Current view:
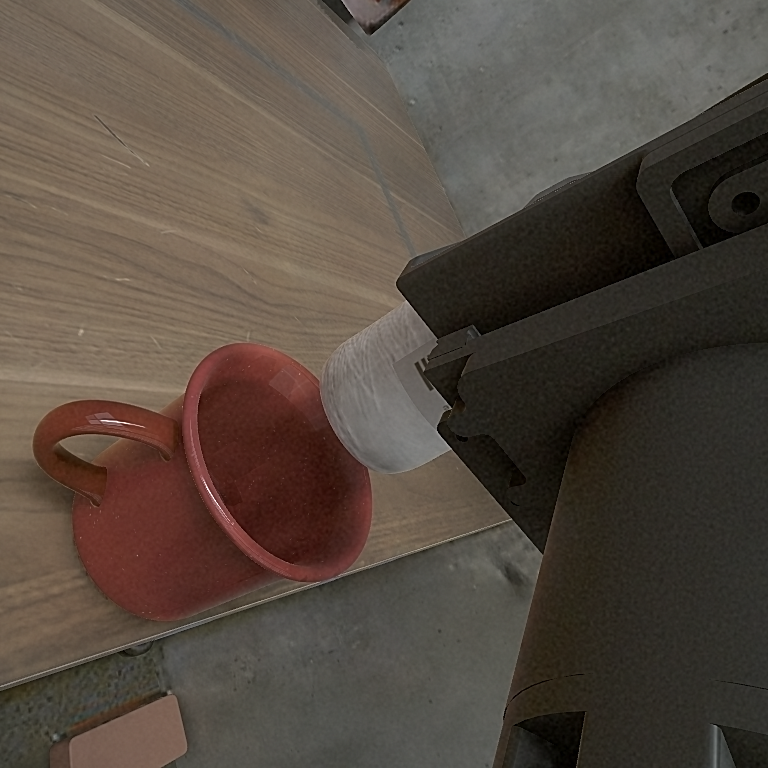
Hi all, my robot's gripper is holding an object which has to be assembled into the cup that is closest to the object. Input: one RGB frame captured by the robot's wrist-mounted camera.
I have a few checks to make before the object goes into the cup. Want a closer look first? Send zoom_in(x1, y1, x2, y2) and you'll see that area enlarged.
zoom_in(50, 240, 450, 640)
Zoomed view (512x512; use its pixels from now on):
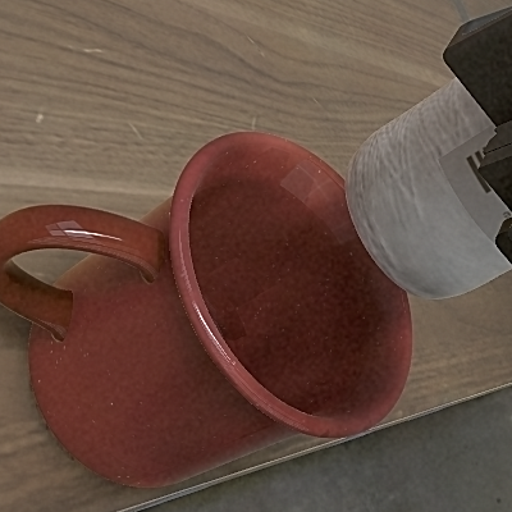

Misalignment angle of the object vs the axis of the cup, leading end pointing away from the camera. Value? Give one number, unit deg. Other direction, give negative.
-4

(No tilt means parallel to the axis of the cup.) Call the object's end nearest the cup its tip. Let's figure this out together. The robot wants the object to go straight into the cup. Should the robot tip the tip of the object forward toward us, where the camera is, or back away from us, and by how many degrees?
Back away from us, 4 degrees.

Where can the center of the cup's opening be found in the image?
(312, 272)

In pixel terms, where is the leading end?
(391, 229)

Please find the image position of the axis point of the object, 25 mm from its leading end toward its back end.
(465, 185)

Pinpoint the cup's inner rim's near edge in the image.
(216, 324)

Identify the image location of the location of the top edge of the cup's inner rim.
(241, 141)

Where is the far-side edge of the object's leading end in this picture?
(418, 214)

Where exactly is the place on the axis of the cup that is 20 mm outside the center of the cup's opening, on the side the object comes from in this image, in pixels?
(363, 244)

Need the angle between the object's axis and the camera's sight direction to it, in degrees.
63 degrees

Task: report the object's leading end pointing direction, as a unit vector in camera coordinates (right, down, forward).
[-0.79, 0.48, 0.39]

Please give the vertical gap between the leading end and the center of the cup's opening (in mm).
30.0 mm

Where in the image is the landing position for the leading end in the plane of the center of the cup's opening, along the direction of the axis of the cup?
(313, 271)

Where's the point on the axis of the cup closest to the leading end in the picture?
(390, 229)
